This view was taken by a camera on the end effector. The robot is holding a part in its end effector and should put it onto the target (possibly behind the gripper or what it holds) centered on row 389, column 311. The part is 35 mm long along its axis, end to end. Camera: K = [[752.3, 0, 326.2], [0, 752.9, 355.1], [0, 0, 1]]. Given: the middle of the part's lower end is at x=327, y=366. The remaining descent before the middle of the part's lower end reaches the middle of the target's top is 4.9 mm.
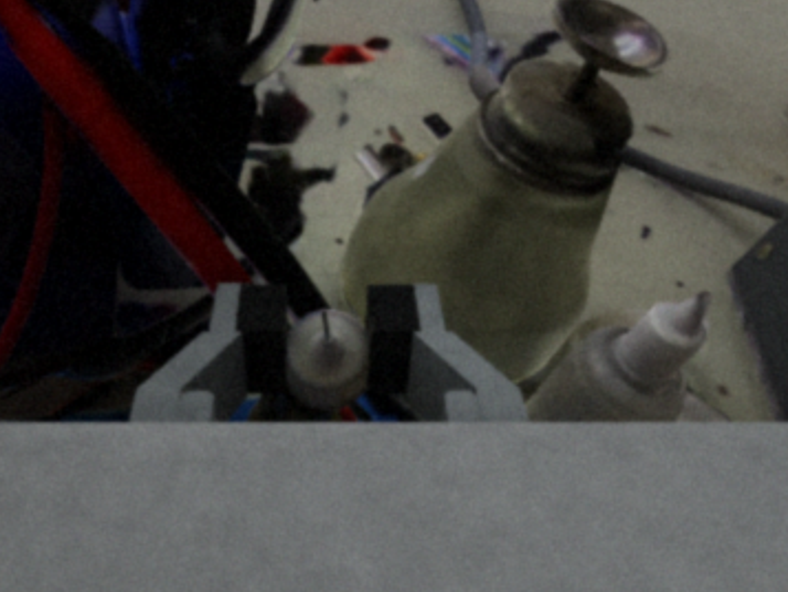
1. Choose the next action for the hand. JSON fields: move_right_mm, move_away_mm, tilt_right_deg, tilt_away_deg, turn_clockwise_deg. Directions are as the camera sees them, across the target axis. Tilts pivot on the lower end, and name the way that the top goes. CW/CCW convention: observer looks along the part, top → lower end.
{"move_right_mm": -1.1, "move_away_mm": -3.9, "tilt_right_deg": 7, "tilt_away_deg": 24, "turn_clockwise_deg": 0}
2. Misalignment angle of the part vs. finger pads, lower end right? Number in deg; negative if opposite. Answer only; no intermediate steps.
0
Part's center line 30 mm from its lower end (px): x=328, y=318
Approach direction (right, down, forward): [-0.26, 0.59, 0.77]
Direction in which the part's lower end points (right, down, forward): [-0.01, 0.30, 0.95]
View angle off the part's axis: 17 deg
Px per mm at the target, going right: 4.6
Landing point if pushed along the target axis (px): x=321, y=379
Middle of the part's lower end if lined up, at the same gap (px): x=316, y=377
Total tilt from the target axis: 25 deg
